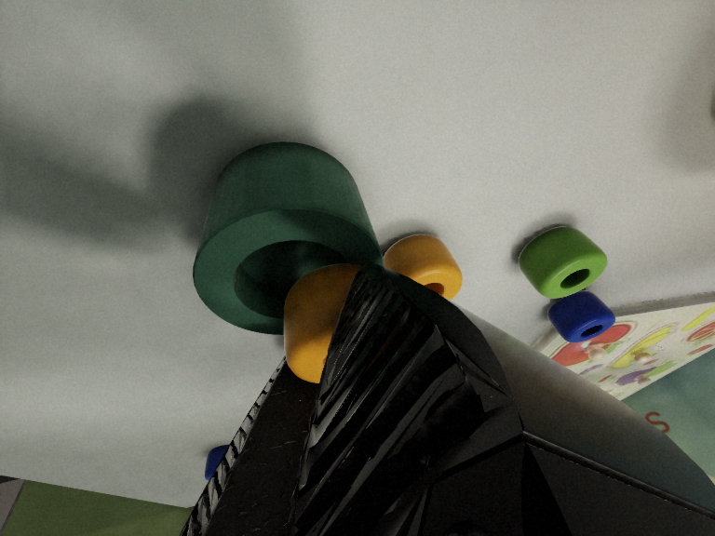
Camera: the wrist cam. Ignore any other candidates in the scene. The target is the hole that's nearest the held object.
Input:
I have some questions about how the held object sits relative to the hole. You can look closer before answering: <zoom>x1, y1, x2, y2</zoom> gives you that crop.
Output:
<zoom>190, 60, 560, 430</zoom>
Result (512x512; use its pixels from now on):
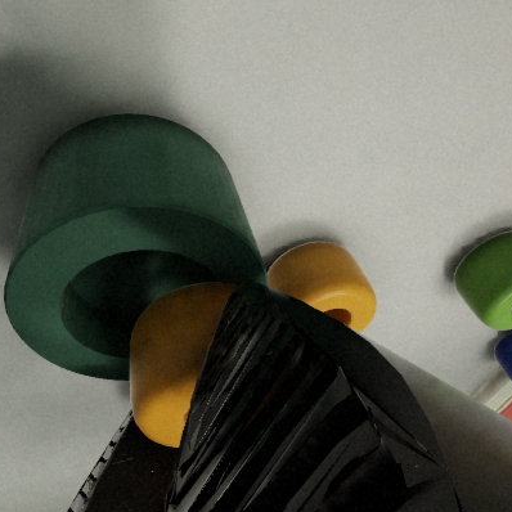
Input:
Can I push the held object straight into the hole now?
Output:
No. Shift the held object 10.1 mm to the left and 6.2 mm nearer to the camera. Then push it straight in.
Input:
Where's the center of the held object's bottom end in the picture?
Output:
(203,326)
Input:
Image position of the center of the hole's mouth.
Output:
(146,311)
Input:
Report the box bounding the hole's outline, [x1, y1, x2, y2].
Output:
[59, 249, 224, 358]
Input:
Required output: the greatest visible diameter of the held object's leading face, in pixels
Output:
138 px
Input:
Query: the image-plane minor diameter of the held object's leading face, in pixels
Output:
85 px
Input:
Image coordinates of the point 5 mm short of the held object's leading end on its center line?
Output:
(206,347)
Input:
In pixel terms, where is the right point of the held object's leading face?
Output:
(269,317)
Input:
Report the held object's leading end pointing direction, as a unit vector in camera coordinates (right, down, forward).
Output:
[-0.18, -0.72, 0.67]
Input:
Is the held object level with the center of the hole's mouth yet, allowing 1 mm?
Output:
yes
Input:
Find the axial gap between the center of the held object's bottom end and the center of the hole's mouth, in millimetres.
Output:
0.2 mm
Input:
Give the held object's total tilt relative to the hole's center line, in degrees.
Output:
0.9°
